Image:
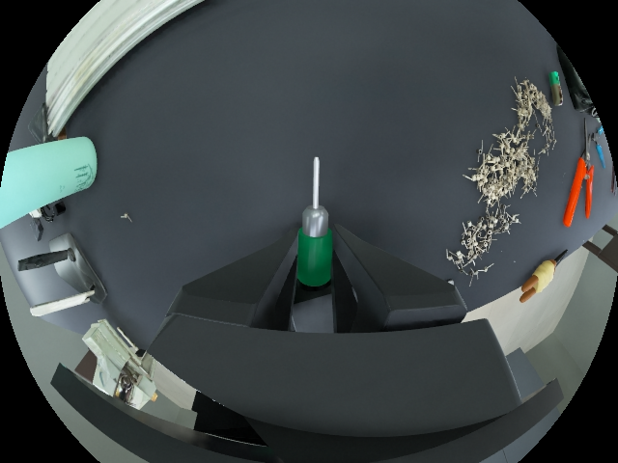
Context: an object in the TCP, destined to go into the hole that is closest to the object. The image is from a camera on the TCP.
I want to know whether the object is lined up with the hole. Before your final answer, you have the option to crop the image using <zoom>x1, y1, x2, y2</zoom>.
<zoom>230, 150, 400, 320</zoom>
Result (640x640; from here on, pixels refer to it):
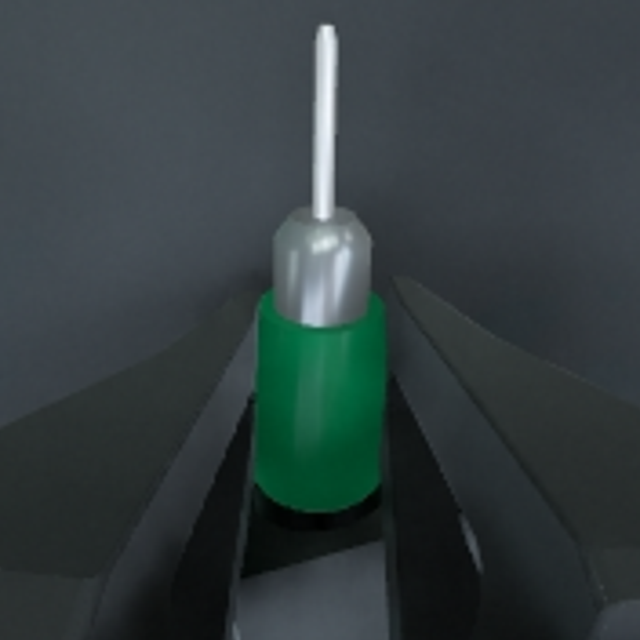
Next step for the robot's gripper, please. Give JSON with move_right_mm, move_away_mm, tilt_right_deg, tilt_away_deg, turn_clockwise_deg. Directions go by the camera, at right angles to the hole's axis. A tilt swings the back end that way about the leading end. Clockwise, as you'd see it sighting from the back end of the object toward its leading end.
{"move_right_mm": 0.2, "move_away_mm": -1.7, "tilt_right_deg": -8, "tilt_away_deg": 4, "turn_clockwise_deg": 0}
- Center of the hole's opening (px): [320, 489]
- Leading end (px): [317, 474]
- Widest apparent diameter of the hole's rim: 137 px
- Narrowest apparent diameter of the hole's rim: 79 px
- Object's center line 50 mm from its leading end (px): [324, 127]
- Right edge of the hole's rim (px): [388, 478]
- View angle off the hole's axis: 55°
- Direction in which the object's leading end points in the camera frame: [-0.01, 0.90, 0.43]
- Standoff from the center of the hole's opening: 1.4 mm
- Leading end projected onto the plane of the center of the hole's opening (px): [318, 482]
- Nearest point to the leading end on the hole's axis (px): [319, 480]
